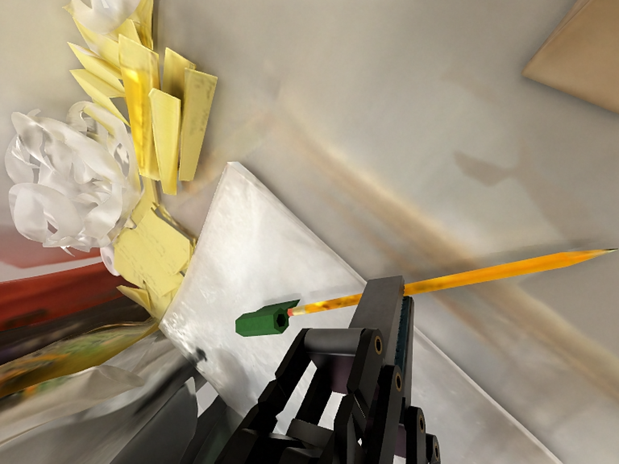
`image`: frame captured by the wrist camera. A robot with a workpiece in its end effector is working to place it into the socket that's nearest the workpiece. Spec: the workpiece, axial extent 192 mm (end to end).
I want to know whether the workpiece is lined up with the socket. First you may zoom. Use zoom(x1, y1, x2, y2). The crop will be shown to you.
zoom(240, 280, 340, 380)
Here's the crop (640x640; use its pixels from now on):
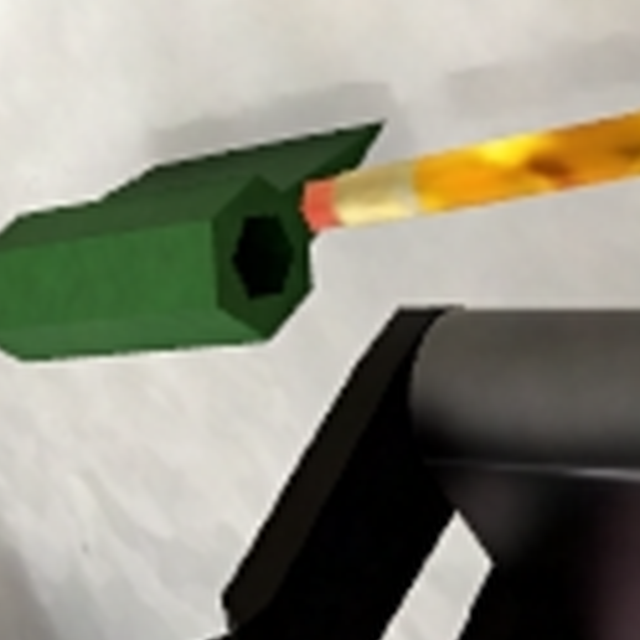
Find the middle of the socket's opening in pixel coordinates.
[263, 255]
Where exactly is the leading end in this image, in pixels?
[311, 207]
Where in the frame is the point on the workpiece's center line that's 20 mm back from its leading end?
[436, 183]
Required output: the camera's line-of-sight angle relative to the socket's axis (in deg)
45
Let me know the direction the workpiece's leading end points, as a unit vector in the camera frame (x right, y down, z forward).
[-0.83, 0.32, 0.45]
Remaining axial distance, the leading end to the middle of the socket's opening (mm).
9.7 mm
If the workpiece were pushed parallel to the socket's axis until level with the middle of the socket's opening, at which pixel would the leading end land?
[259, 215]
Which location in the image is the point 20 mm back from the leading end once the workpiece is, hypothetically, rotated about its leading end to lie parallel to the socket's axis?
[428, 190]
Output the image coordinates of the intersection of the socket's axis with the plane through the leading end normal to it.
[316, 249]
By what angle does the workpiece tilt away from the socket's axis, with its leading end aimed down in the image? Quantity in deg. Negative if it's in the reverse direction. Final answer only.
2
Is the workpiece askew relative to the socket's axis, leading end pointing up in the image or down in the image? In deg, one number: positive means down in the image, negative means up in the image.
2
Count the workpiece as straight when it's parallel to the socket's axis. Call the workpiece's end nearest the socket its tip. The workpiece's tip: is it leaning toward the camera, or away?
toward
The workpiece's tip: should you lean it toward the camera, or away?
away
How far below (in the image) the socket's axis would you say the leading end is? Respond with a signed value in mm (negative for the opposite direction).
-5.2
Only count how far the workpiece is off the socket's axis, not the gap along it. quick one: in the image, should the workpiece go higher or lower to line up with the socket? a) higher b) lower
b
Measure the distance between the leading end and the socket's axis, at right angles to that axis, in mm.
5.2
